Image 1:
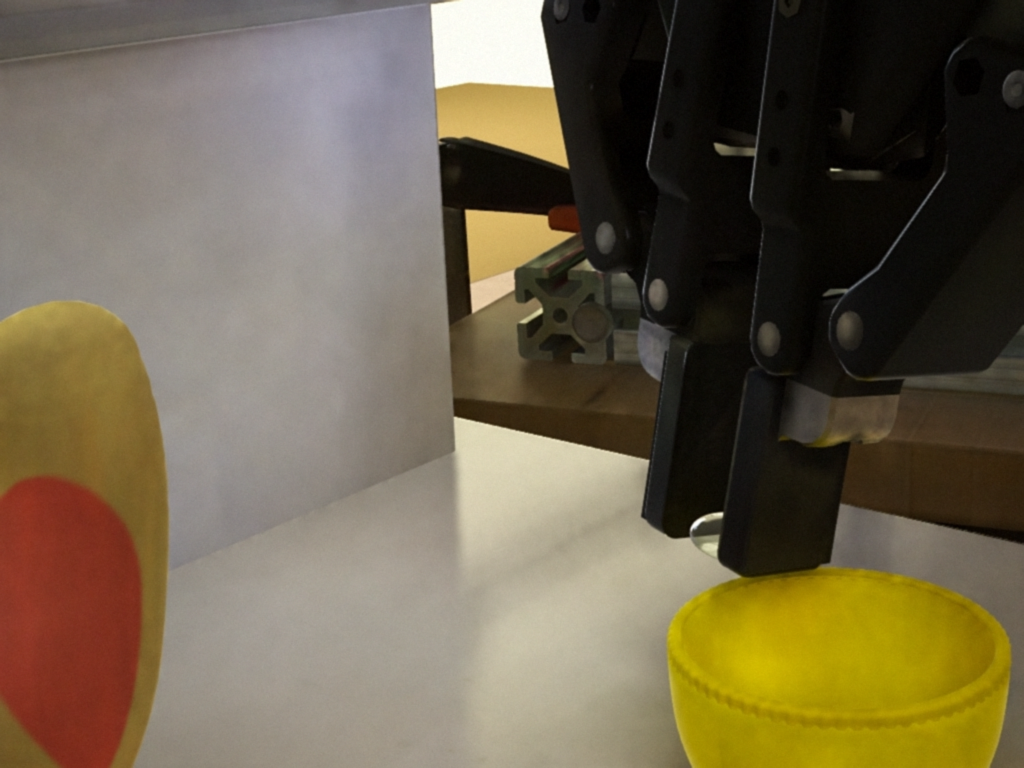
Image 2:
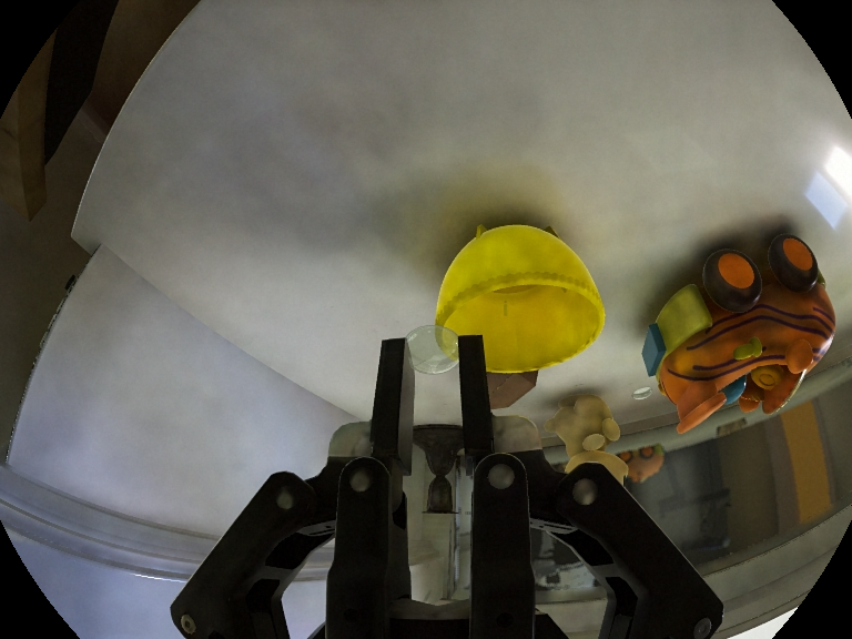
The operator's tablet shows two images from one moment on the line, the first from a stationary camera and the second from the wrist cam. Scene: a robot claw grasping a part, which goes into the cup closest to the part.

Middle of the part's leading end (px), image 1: [739, 555]
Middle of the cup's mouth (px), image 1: [835, 633]
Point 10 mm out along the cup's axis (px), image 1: [836, 579]
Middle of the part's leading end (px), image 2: [432, 345]
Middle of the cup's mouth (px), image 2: [521, 337]
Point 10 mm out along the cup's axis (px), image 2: [524, 364]
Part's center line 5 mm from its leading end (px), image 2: [432, 356]
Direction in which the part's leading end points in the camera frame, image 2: [0.03, -0.64, 0.77]
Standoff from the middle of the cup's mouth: 3.7 mm
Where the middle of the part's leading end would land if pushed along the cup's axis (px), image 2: [433, 335]
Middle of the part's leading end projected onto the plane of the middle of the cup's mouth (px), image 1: [739, 574]
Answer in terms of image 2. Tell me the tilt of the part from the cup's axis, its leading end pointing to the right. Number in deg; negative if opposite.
-3
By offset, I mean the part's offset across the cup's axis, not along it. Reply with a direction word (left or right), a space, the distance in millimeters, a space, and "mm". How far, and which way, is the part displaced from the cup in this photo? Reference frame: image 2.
left 29.2 mm
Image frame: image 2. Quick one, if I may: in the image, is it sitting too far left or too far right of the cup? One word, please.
left
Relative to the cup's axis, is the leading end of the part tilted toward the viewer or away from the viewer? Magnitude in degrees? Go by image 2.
Away, 16°
